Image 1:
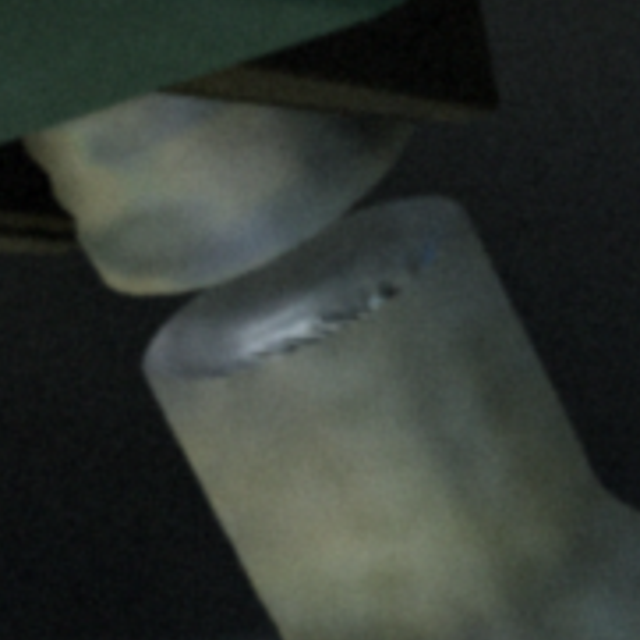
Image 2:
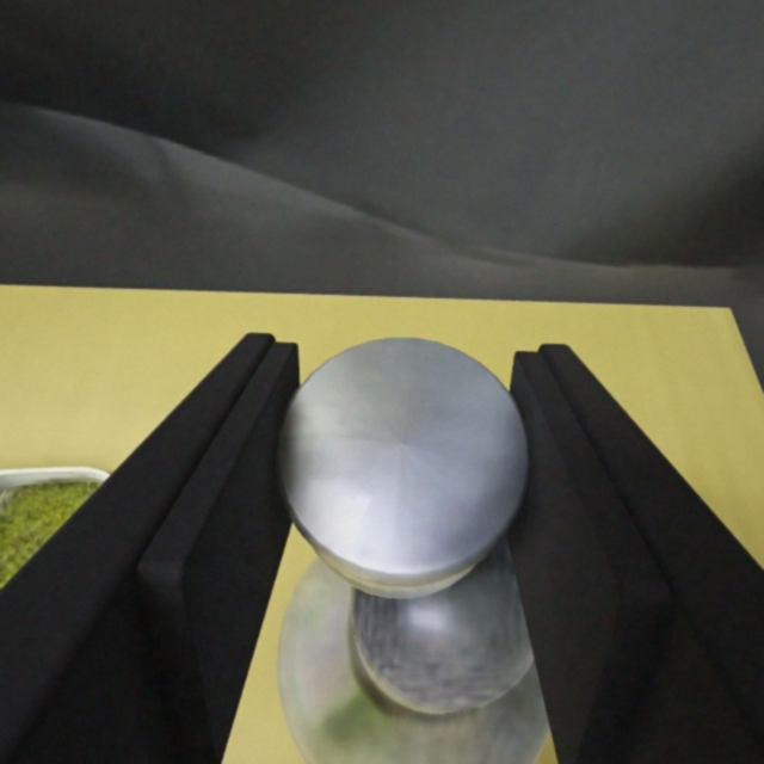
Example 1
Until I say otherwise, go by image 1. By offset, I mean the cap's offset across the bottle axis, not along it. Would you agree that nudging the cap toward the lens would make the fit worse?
No

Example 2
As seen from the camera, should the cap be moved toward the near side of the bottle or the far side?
near

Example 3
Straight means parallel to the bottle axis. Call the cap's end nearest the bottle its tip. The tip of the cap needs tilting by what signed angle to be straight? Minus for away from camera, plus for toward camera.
+5°

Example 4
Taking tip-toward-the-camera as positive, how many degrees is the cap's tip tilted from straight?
-5 degrees

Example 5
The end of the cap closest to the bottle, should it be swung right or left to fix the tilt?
It should be swung left.
